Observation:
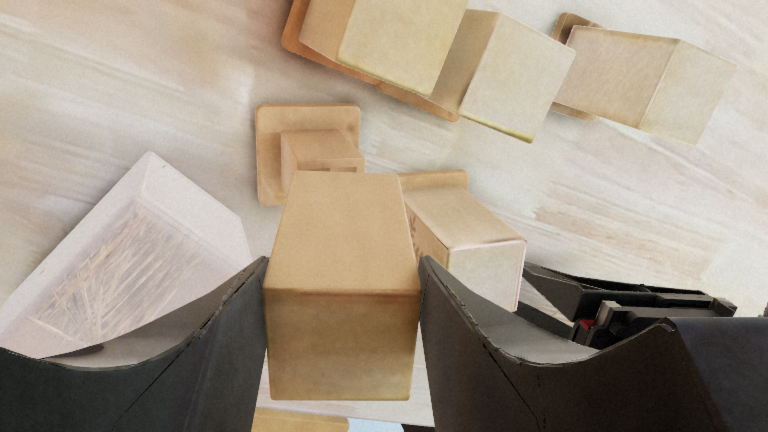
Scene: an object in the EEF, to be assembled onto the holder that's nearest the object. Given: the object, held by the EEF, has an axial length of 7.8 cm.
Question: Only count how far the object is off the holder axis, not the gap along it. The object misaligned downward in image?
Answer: Yes

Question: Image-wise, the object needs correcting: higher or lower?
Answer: Higher

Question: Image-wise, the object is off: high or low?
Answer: Low

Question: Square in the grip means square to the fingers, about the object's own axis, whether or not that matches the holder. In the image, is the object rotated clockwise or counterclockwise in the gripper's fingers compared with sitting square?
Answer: clockwise

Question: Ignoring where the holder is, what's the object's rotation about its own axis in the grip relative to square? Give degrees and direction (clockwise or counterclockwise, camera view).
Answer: 2° clockwise

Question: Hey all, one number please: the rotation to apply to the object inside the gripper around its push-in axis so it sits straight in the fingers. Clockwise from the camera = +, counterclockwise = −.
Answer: -2°

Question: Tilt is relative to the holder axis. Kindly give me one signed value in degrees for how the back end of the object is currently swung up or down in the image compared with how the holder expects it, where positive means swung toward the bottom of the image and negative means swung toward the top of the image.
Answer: +3°

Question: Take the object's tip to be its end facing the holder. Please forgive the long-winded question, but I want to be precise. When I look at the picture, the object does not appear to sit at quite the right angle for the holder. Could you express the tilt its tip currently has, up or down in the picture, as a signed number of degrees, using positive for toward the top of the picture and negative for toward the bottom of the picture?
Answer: +3°

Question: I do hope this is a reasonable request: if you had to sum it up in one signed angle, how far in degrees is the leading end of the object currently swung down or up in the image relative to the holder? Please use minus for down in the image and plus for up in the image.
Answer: +3°

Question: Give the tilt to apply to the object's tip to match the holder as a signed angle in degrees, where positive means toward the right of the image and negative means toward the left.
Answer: -15°

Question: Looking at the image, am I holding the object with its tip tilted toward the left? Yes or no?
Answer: No

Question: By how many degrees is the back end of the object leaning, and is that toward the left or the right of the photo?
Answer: 15°, toward the left.
